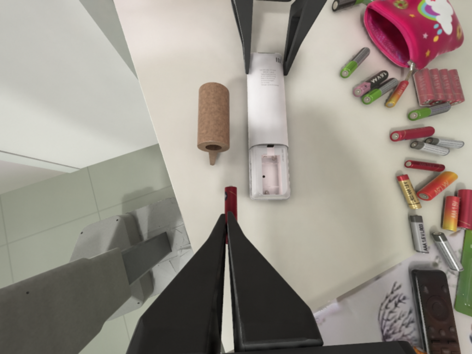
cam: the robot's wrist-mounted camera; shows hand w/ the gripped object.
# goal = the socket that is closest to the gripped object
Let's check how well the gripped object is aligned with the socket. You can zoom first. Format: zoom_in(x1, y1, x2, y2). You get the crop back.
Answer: zoom_in(180, 110, 280, 210)
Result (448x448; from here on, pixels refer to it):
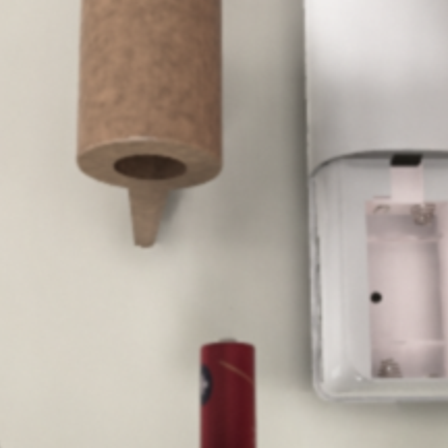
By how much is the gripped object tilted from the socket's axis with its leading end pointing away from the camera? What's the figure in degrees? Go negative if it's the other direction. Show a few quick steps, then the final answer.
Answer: If it were straight, the gripped object would be seen about 84° from end-on
It's seen about 83° from end-on
Its tail end leans 84 - 83 = 1° towards the camera, so its leading end points away from the camera
Answer: +1
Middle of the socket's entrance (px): (150, 167)
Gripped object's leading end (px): (227, 338)
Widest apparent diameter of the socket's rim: 74 px
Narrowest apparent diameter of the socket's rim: 25 px
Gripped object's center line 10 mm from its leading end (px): (227, 394)
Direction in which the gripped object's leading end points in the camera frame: [-0.01, -0.98, 0.18]
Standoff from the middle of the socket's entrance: 32.6 mm
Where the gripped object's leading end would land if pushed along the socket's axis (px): (226, 168)
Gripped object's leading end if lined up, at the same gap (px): (148, 339)
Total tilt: 1 degree
